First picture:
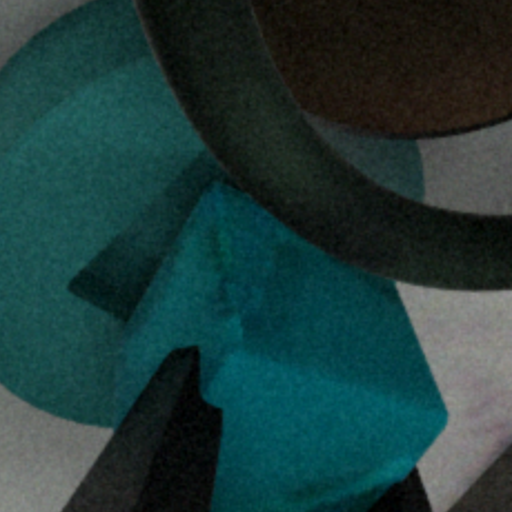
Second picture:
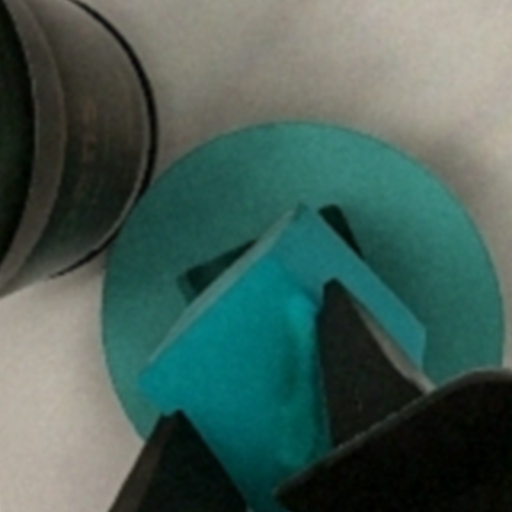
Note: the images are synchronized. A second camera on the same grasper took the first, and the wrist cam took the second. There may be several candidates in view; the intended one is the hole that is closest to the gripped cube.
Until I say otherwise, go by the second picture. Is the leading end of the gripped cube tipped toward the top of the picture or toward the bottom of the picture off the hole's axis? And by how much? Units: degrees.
Up, 8°

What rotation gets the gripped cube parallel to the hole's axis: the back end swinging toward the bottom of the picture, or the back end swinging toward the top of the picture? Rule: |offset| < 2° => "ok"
Up
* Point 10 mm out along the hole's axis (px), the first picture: [231, 292]
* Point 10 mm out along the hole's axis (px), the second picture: [288, 332]

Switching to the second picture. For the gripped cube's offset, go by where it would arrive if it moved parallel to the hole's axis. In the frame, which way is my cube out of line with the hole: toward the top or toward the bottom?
top

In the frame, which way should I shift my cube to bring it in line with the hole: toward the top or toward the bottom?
bottom
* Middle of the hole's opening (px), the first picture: [216, 258]
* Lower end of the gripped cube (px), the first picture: [248, 294]

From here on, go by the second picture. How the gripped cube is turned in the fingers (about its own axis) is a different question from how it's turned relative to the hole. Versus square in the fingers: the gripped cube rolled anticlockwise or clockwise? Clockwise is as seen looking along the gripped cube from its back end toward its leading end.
Anticlockwise
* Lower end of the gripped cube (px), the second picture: [304, 319]
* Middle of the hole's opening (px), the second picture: [293, 323]

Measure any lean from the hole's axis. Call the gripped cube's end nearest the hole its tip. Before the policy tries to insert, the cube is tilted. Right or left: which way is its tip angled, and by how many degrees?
Right, 7 degrees
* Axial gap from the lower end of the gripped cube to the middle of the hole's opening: 9 mm
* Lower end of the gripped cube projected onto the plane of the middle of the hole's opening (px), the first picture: [234, 264]

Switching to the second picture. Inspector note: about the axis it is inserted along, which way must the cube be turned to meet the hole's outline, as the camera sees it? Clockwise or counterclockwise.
clockwise
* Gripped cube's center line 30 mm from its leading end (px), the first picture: [276, 419]
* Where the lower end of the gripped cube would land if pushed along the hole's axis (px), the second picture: [307, 311]
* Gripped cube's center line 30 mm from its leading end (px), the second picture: [271, 371]
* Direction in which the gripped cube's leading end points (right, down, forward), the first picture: [-0.20, -0.39, 0.90]

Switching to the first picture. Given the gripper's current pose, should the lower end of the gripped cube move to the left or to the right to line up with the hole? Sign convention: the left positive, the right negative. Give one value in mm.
3

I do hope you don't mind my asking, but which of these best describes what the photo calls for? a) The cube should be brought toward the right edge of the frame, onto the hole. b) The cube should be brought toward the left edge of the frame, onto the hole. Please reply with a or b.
b
